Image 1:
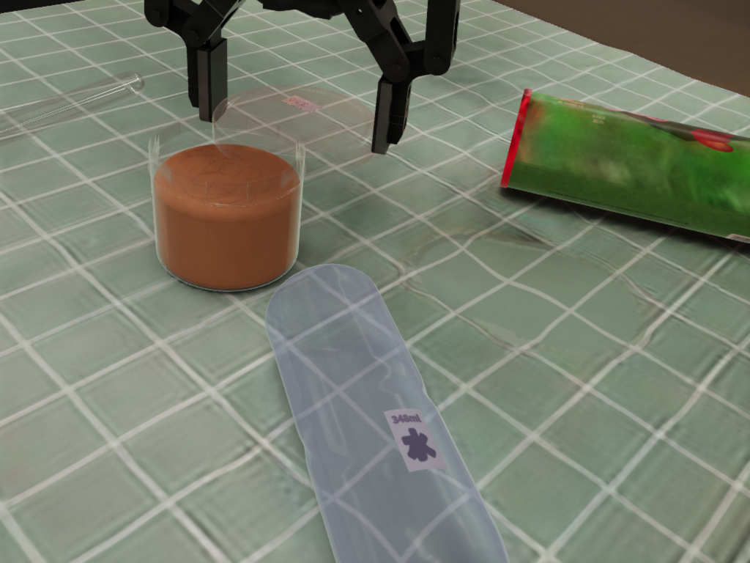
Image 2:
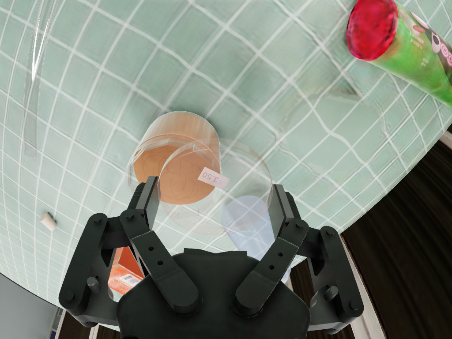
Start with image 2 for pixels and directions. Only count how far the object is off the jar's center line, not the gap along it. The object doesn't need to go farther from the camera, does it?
Yes, it does.
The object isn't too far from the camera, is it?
No, it isn't.
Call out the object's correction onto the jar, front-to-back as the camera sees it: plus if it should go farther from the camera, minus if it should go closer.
+9.5 mm
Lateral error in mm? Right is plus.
32.5 mm
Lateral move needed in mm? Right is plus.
-32.5 mm
